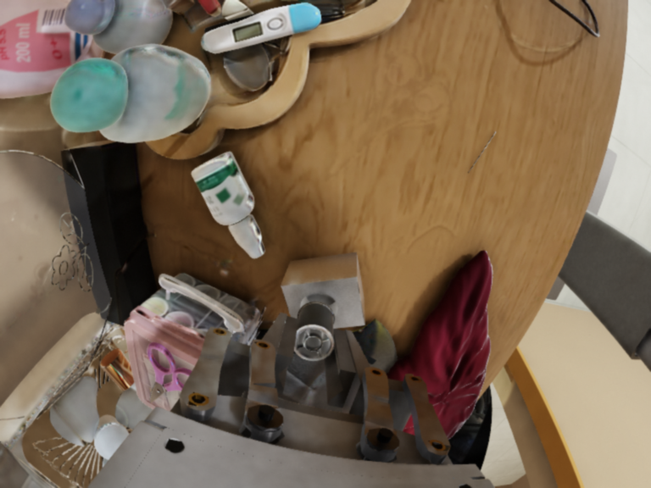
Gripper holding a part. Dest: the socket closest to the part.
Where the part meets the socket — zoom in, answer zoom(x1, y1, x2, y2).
zoom(260, 260, 380, 380)
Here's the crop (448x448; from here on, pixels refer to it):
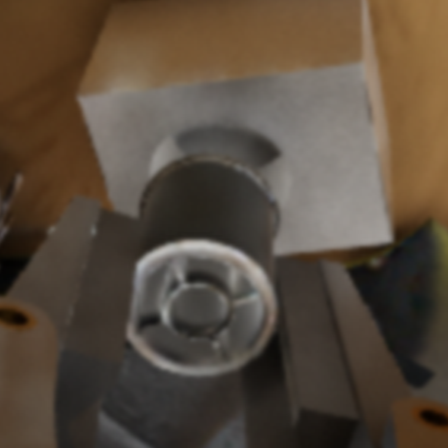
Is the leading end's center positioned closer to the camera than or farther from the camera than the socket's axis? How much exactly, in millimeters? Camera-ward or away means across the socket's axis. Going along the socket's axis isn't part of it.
0.6 mm farther
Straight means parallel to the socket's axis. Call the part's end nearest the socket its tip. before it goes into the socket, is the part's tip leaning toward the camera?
no
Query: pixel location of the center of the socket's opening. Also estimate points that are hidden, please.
(220, 179)
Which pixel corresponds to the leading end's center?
(209, 216)
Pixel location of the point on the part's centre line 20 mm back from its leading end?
(202, 270)
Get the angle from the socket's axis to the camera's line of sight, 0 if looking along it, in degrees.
37
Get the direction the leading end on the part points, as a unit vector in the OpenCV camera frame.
[0.02, -0.22, 0.98]
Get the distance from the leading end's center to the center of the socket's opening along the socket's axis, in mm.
10.8
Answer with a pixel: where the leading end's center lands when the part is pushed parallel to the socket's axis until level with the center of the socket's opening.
(215, 180)
